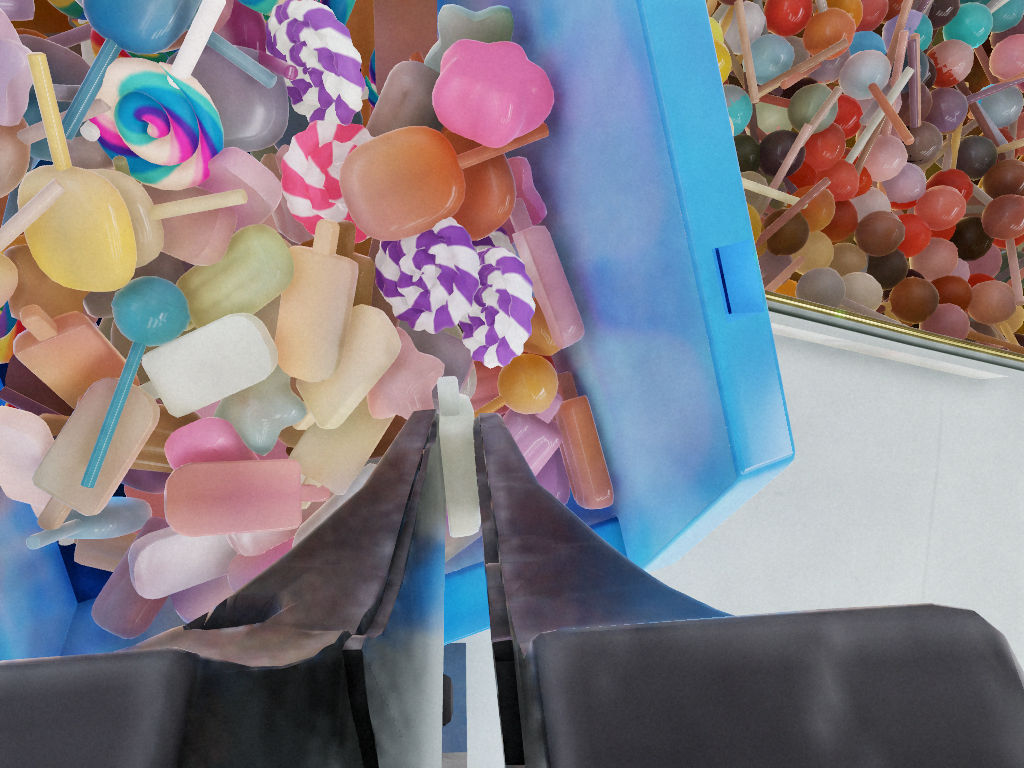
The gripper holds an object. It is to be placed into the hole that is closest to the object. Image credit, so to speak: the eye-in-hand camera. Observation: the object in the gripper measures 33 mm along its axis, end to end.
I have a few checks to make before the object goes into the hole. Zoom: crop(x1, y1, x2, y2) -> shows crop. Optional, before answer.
crop(200, 178, 790, 768)
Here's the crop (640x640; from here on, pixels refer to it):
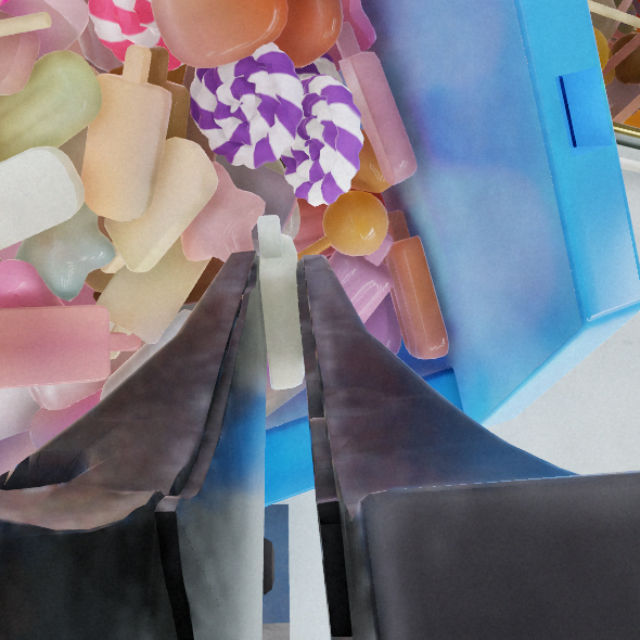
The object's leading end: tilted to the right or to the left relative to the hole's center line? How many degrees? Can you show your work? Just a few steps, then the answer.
Leading end at (288, 374)
30 mm back along its center line: (275, 231)
If it were straight, that would be at (290, 232)
The difference has a component of 15.3 px to the left
At about 6.18 px/mm, that's 15.3 / 6.18 = 2.5 mm
Its rear end leans asin(2.5 / 30) = 5° that way, so its leading end points to the right
So: right, 5 deg
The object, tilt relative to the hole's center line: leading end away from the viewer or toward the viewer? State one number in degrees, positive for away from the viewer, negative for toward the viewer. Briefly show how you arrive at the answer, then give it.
If it were straight, the object would be seen about 49° from end-on
It's seen about 50° from end-on
Its rear end leans 50 - 49 = 1° away from the viewer, so its leading end points toward the viewer
So: -1
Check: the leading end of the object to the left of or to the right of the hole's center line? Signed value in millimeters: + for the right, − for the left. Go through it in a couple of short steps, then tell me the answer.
Leading end at (288, 374), hole at (259, 565)
Gap along the axis ≈ 60.1 mm
Pushed straight in, it lands at (284, 585)
Its miss has a component of 25.0 px to the right
Scale that way ≈ 4.59 px/mm
Offset = 25.0 / 4.59 = 5.4 mm
So: 5.4
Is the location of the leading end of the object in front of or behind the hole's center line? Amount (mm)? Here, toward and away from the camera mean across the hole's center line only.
in front, 5.2 mm
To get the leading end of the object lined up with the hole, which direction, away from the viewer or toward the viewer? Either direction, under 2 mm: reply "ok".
away
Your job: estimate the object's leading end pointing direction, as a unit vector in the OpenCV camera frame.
[0.04, 0.86, 0.51]
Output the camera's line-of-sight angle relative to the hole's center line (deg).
37 deg
